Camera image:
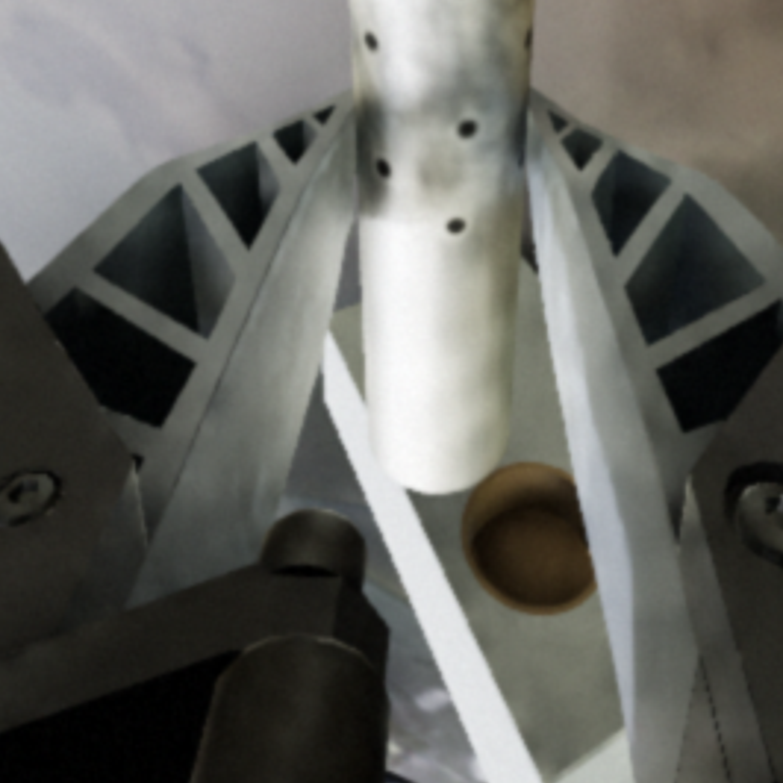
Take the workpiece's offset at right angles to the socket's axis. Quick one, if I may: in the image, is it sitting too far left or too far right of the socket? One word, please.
left

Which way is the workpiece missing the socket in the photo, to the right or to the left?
It's missing it to the left.

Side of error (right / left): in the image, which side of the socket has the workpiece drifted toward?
Left

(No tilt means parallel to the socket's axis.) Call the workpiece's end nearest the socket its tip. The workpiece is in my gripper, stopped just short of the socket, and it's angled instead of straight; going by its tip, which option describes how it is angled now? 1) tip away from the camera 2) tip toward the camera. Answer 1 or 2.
2

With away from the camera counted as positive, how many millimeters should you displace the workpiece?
6.7 mm
